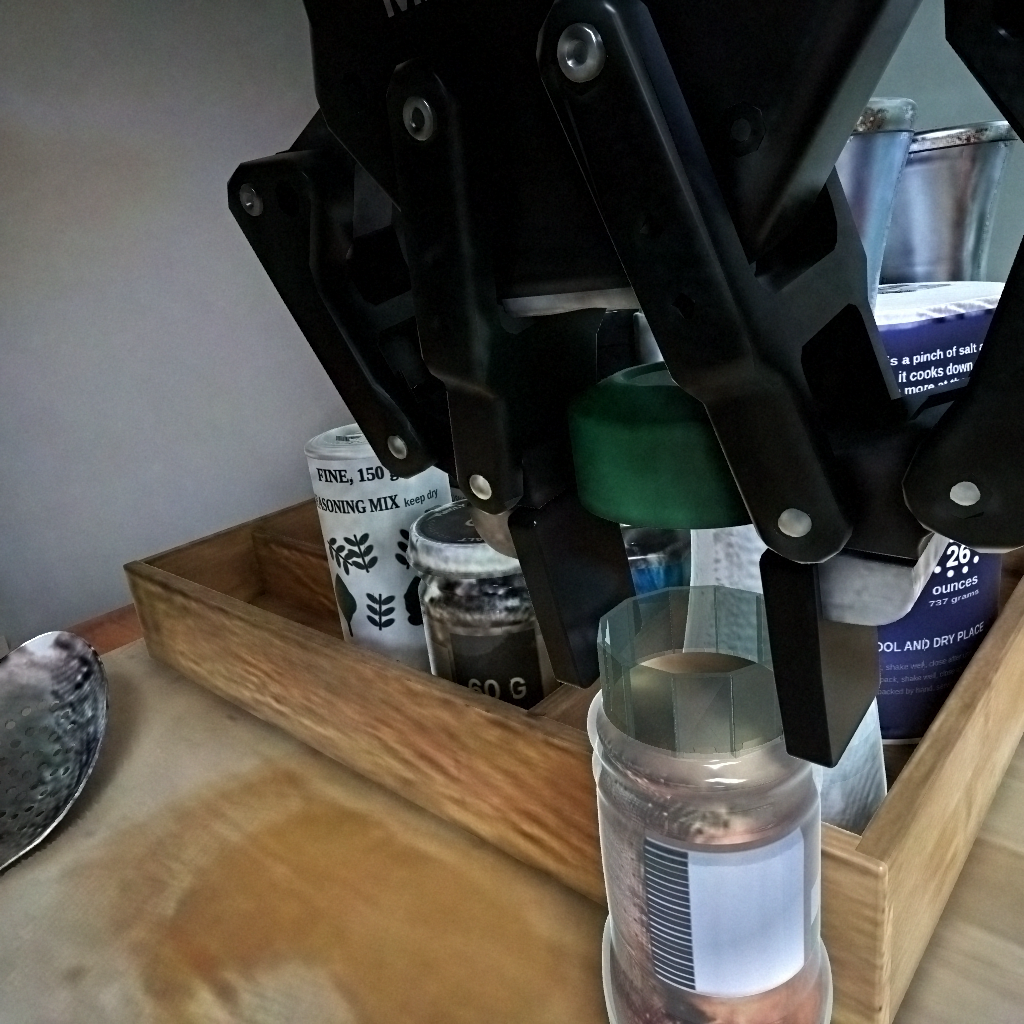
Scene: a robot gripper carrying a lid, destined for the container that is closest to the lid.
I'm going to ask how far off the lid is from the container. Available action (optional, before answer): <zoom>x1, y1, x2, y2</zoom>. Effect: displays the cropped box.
<zoom>430, 300, 930, 800</zoom>
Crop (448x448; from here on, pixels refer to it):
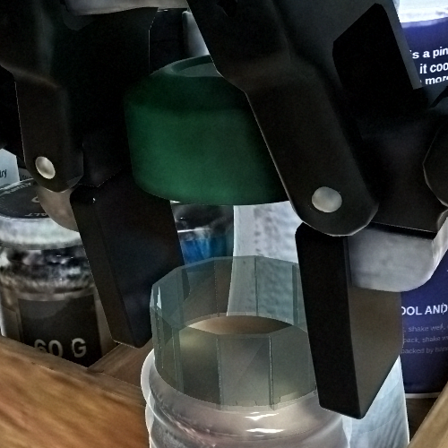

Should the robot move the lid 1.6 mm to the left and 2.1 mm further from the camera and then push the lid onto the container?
No. That move goes the wrong way. Move the lid 1.6 mm to the left and 2.1 mm nearer to the camera. Then push it straight on.

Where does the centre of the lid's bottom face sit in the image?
(241, 168)

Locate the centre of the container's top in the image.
(238, 292)

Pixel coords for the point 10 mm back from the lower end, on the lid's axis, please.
(238, 115)

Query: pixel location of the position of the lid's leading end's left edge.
(133, 174)

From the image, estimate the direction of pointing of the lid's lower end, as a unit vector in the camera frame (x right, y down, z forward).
[0.12, 0.94, 0.31]

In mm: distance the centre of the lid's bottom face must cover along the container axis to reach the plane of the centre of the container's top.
24.3 mm

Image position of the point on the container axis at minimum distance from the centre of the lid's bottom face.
(232, 172)

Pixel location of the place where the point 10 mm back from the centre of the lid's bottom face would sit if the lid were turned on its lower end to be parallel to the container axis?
(238, 115)

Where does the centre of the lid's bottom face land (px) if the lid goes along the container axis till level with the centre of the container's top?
(246, 287)
